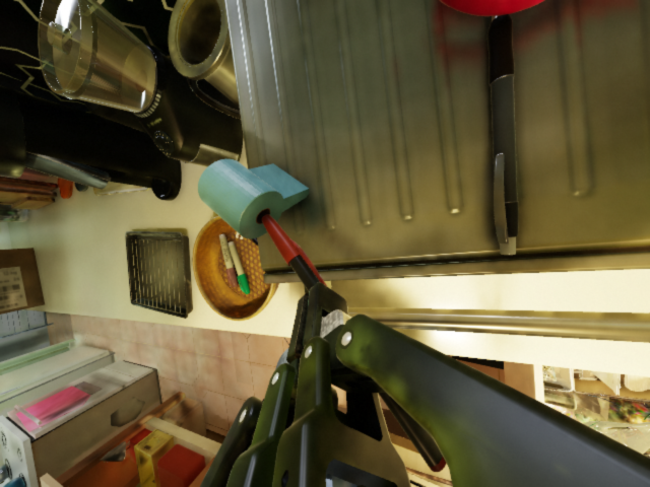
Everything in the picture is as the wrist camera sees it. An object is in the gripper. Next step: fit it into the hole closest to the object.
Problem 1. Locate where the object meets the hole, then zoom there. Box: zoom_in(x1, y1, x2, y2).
zoom_in(230, 190, 340, 300)
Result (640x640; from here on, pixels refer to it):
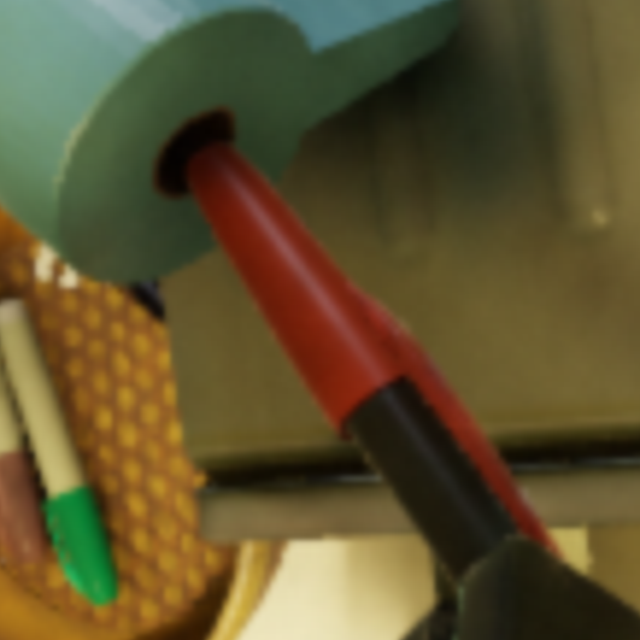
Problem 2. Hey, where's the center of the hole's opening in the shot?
[196, 153]
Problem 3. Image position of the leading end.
[209, 161]
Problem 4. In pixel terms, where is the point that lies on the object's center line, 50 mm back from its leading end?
[450, 505]
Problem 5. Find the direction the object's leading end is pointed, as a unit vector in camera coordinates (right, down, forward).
[-0.59, -0.74, 0.33]
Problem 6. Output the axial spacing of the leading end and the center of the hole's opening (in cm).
0.31 cm
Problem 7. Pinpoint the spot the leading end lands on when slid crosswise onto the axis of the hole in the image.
[214, 168]
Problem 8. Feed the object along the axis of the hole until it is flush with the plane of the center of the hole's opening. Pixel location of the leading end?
[191, 146]
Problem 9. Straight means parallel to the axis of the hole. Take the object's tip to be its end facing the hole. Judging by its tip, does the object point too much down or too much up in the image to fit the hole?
up
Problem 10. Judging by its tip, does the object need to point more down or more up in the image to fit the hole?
down
